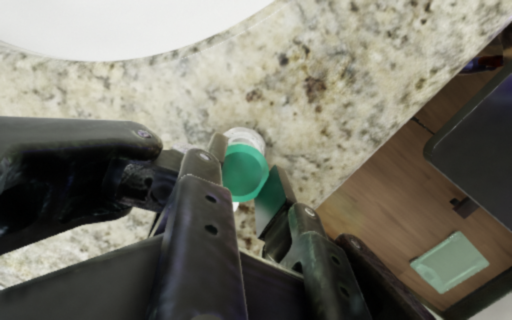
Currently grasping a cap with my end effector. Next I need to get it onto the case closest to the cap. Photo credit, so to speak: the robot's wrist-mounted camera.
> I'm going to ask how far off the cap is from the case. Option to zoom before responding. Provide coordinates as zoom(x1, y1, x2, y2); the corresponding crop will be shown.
zoom(170, 100, 280, 210)
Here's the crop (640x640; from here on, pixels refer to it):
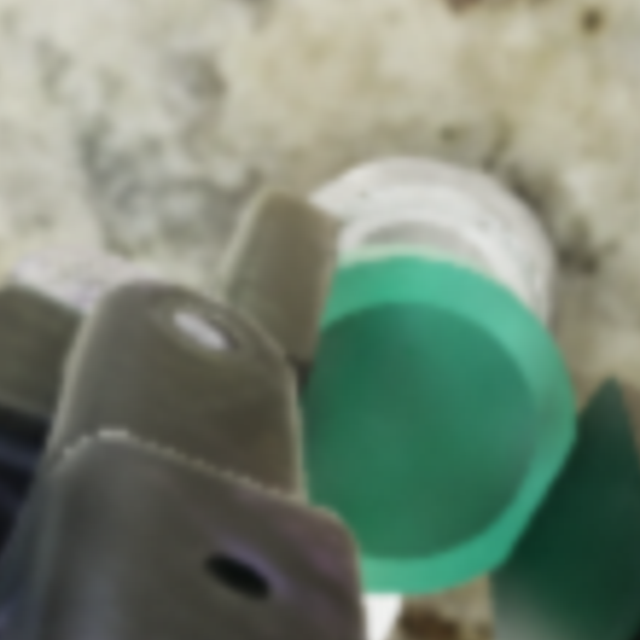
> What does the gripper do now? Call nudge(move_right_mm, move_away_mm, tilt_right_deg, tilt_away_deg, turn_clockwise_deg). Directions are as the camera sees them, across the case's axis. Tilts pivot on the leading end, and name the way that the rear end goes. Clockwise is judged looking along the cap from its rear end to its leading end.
nudge(0.3, -2.4, -5, 9, 0)
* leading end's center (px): [397, 406]
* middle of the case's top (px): [412, 326]
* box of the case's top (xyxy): [282, 199, 541, 445]
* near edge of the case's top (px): [430, 199]
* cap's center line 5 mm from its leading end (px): [400, 421]
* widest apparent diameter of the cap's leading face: 332 px
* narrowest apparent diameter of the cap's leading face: 316 px
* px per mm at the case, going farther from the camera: 9.2
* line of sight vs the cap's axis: 16 degrees
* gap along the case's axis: 15.0 mm
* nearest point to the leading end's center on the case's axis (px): [404, 382]
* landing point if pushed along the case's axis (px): [406, 348]
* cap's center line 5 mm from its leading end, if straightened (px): [394, 428]
